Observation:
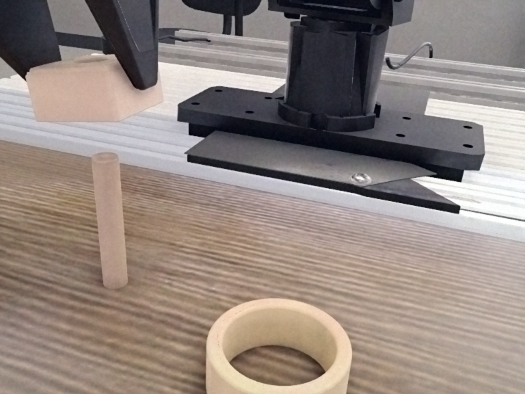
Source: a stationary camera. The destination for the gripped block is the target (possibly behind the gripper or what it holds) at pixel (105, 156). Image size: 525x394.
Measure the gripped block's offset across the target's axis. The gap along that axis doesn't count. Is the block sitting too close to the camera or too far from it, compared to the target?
Too far
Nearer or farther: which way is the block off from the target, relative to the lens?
Farther
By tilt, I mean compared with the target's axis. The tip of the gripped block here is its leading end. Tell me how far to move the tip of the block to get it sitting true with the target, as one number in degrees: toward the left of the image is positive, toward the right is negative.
6.2°
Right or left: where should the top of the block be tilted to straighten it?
right
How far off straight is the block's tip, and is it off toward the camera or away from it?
6.2°, toward the camera
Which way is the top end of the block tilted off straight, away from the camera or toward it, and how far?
Away from the camera, 6.2 degrees
